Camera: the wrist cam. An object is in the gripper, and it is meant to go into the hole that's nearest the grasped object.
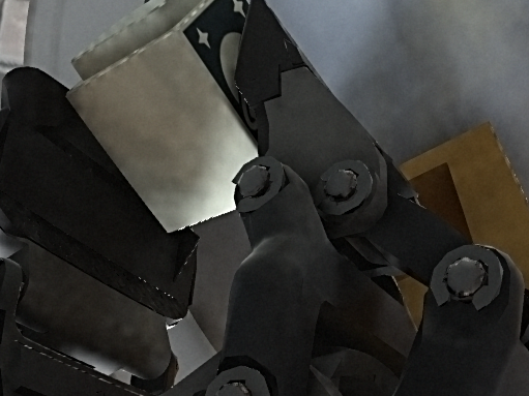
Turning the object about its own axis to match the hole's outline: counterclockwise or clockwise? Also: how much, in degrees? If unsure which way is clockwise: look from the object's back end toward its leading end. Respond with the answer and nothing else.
12° counterclockwise

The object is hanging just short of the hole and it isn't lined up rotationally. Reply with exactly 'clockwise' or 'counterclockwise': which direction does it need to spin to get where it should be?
counterclockwise

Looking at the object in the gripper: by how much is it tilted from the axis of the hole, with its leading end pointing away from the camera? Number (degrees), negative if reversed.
-6

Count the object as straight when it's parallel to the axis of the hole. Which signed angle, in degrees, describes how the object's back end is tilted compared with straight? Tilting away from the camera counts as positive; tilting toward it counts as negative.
+6°

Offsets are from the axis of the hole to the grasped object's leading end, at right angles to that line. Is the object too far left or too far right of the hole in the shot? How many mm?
Left, 20 mm

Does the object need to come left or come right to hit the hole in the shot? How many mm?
Right, 20 mm

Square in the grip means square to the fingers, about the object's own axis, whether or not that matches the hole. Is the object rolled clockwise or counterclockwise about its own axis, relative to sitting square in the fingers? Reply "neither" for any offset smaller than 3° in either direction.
Clockwise

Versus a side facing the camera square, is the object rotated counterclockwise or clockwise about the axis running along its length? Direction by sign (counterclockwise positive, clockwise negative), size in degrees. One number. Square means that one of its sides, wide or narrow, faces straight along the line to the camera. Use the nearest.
-34
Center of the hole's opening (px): [395, 231]
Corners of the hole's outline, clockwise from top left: [330, 216], [446, 161], [474, 247], [335, 308]
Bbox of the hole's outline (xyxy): [330, 161, 474, 308]
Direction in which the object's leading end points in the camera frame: [0.52, 0.81, 0.26]
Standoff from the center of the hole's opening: 32 mm
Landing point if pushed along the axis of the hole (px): [319, 267]
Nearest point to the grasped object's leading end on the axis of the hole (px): [327, 128]
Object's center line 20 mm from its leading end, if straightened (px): [193, 101]
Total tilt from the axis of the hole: 6°
